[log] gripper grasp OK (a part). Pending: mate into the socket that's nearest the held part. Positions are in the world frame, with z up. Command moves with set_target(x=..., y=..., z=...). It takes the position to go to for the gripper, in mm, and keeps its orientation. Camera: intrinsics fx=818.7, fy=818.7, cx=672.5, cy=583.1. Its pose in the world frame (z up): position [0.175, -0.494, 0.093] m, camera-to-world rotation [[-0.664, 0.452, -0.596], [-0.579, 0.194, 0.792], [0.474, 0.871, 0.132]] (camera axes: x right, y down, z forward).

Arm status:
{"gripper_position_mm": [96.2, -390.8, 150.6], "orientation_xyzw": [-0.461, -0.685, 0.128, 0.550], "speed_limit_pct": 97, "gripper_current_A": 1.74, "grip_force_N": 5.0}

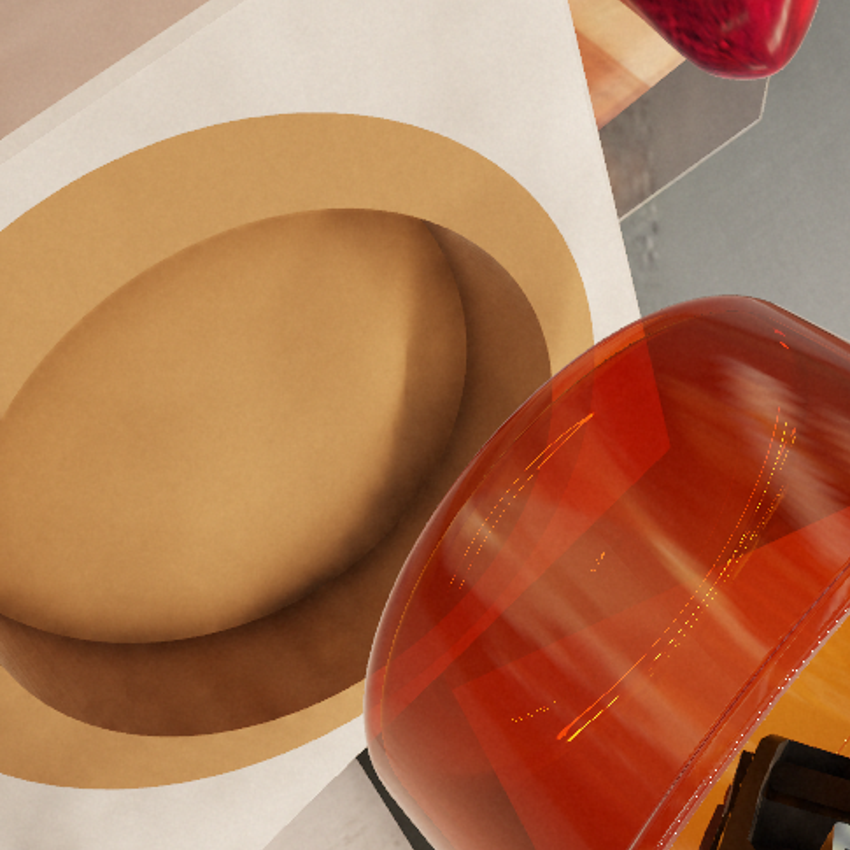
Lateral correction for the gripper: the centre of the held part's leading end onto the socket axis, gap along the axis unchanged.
set_target(x=116.8, y=-388.3, z=152.5)
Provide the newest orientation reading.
[-0.461, -0.685, 0.128, 0.550]
